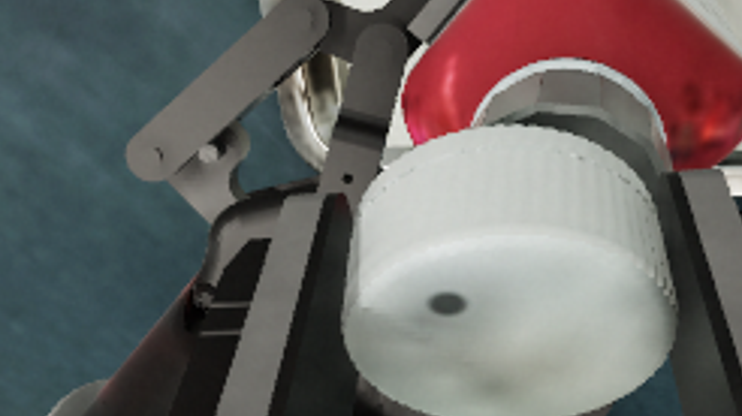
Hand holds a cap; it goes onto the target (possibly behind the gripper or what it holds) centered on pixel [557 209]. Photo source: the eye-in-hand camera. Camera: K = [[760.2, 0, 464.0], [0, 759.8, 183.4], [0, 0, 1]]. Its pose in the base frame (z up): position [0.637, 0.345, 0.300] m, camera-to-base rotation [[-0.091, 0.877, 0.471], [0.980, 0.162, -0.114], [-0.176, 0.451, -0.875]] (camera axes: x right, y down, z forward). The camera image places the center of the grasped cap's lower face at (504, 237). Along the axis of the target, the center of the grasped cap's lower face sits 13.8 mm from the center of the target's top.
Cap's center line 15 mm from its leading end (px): (508, 328)
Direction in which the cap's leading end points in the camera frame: [0.00, -0.70, 0.72]
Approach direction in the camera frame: [0.18, -0.45, 0.87]
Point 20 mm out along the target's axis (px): (547, 283)
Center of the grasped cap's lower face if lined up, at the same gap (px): (550, 258)
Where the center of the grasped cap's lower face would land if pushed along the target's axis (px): (516, 190)
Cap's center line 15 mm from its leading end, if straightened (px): (487, 301)

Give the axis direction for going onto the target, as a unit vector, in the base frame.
[0.00, 0.00, -1.00]

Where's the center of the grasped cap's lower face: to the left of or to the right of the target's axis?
Left

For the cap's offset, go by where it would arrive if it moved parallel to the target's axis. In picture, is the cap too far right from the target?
No

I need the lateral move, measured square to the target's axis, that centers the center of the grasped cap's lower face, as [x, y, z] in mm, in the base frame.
[2.0, 6.7, 0.0]

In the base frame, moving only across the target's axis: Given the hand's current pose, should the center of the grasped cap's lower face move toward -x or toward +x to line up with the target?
+x

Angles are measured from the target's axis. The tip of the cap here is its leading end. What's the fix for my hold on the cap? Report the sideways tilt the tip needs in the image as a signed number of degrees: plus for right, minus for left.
12°

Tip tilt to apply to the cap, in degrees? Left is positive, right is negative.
-12°

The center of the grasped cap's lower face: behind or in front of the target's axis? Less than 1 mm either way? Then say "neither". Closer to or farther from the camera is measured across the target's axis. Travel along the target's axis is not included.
In front

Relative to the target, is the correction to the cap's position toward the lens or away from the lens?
Away from the lens

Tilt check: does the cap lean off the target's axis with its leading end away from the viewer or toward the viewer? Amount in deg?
Toward, 16°
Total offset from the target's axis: 7.0 mm
